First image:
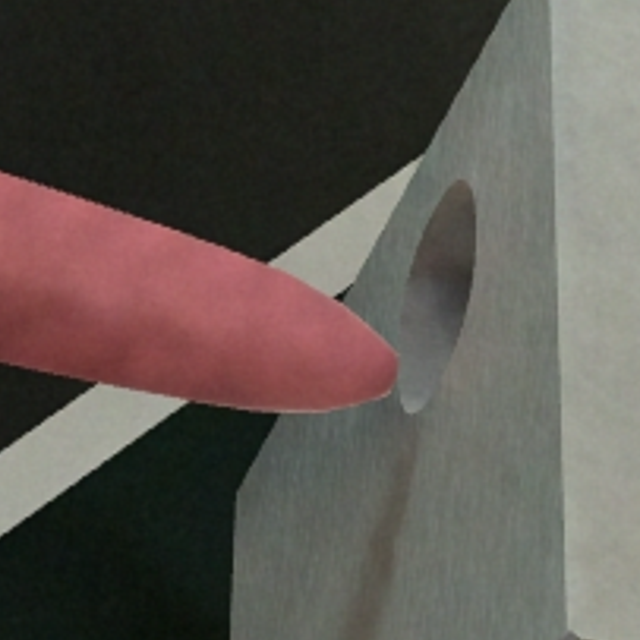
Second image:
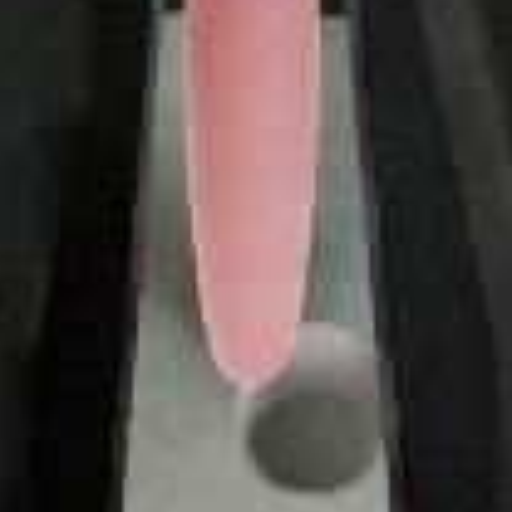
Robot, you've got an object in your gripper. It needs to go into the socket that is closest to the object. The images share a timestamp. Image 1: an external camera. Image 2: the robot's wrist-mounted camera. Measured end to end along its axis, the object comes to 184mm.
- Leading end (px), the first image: (391, 374)
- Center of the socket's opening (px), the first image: (436, 295)
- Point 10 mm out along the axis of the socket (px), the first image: (278, 256)
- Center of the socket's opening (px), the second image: (312, 404)
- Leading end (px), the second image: (251, 373)
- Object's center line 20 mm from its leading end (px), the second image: (251, 244)
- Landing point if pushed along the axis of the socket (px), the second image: (252, 388)
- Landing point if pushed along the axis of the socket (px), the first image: (428, 383)
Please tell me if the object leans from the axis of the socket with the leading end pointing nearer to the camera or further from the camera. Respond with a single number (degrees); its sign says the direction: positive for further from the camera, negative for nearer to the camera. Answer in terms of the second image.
1
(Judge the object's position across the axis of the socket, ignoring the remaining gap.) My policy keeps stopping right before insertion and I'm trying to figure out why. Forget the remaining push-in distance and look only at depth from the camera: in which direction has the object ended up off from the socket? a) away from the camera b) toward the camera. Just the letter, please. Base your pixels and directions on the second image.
a
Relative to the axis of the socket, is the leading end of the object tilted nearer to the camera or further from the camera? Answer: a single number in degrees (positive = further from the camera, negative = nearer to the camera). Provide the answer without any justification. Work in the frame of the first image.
0
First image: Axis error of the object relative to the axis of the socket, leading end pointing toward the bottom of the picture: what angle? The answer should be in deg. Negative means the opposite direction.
1
